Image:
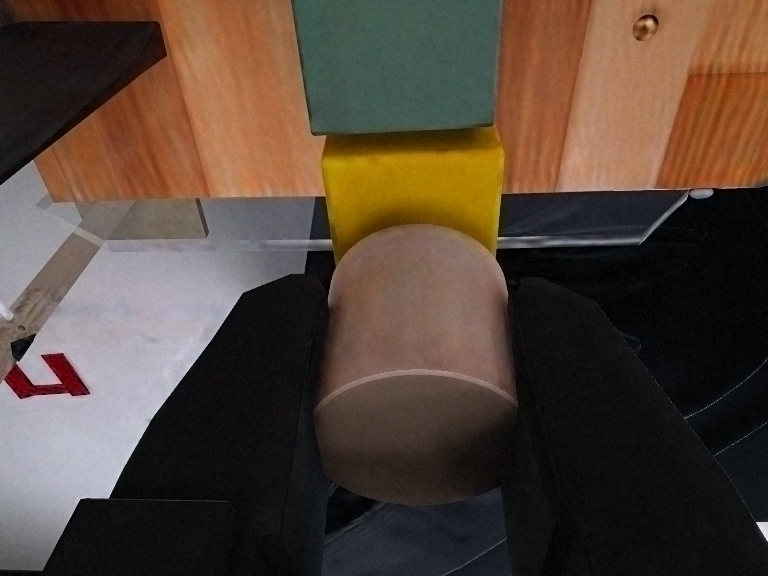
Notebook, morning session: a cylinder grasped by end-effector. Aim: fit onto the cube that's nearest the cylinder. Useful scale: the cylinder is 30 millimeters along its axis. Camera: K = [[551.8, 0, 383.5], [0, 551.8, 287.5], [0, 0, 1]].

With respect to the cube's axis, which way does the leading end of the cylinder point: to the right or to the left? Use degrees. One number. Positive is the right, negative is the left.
1.2

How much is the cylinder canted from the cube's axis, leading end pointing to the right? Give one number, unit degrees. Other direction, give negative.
1.2

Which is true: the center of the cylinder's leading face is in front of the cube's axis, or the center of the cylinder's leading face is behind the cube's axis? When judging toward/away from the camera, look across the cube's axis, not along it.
Behind

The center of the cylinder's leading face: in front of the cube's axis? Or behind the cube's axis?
Behind
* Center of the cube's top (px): (413, 230)
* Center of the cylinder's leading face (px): (417, 294)
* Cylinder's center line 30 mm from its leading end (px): (418, 448)
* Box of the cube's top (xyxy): [317, 150, 507, 295]
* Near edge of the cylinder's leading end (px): (414, 220)
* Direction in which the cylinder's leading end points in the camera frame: [0.04, -0.64, 0.77]
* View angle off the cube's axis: 33.7°
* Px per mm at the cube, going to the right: 5.8
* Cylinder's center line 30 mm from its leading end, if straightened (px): (423, 448)
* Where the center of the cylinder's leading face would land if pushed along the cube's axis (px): (416, 260)
